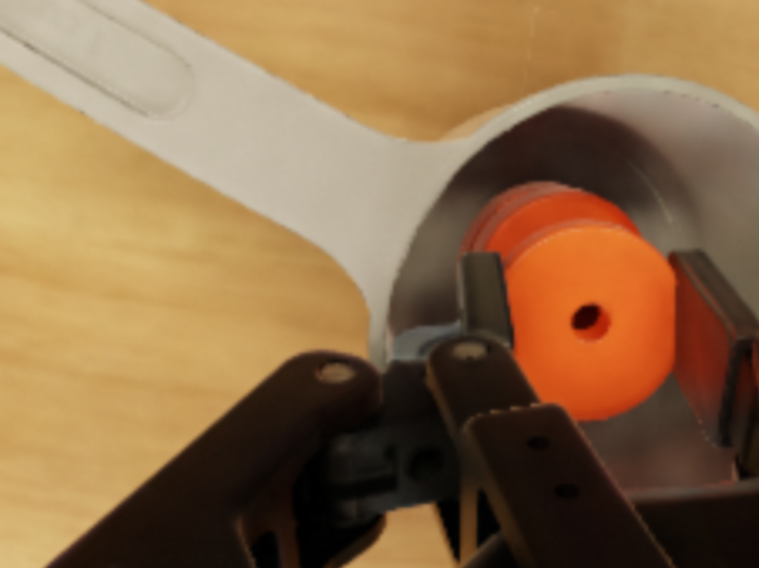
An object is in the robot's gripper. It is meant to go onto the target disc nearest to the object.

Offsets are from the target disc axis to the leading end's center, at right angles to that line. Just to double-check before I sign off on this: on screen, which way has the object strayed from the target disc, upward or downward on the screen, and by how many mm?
Downward, 4.1 mm
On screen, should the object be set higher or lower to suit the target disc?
higher
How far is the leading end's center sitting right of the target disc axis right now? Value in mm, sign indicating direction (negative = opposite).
-0.1
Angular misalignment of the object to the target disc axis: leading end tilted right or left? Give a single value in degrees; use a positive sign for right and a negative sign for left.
8
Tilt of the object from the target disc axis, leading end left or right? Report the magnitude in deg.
8 deg right
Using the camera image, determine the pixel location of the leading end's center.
[579, 314]
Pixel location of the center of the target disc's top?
[566, 283]
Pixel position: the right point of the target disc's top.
[652, 278]
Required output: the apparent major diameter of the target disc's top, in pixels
184
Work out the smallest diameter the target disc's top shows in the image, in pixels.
169
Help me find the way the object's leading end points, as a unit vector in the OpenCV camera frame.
[-0.05, -0.01, 1.00]
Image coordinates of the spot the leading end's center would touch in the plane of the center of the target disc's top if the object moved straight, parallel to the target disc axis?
[565, 303]
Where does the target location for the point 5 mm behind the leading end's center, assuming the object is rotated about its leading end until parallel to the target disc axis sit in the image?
[588, 321]
